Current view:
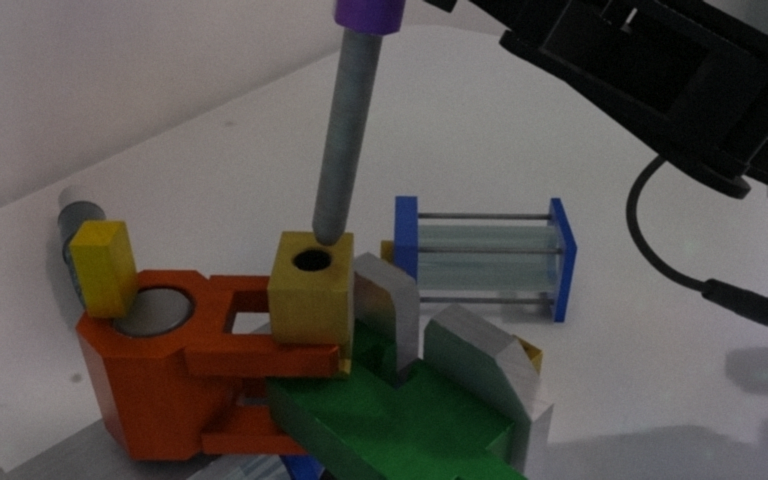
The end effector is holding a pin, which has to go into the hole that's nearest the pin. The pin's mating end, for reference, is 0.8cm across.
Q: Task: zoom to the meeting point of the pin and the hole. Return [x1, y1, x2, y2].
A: [240, 140, 400, 300]
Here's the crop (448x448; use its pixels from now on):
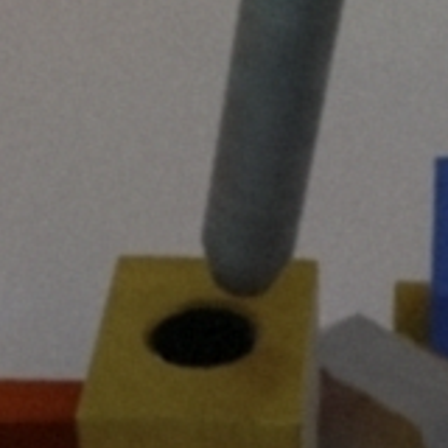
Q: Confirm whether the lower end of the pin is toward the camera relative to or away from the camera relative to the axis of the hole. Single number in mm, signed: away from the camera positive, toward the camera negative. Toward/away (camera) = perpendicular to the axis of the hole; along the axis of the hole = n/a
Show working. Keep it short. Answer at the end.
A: Leading end at [241, 282], hole at [204, 333]
Gap along the axis ≈ 3.2 mm
Pushed straight in, it lands at [243, 313]
Its miss has a component of 17.2 px away from the camera
Scale that way ≈ 6.72 px/mm
Offset = 17.2 / 6.72 = 2.6 mm
=> 2.6
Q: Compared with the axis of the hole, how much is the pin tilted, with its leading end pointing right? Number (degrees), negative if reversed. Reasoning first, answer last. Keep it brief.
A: Leading end at [241, 282]
20 mm back along its center line: [278, 75]
If it were straight, that would be at [228, 73]
The difference has a component of 50.2 px right
At about 12.61 px/mm, that's 50.2 / 12.61 = 4.0 mm
Its upper end leans asin(4.0 / 20) = 12° that way, so its leading end points left
=> -12
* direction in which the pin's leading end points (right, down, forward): [-0.19, 0.83, 0.53]
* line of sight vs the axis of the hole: 55°
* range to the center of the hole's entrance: 16.8 cm
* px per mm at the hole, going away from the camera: 6.8
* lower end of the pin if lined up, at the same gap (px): [202, 302]
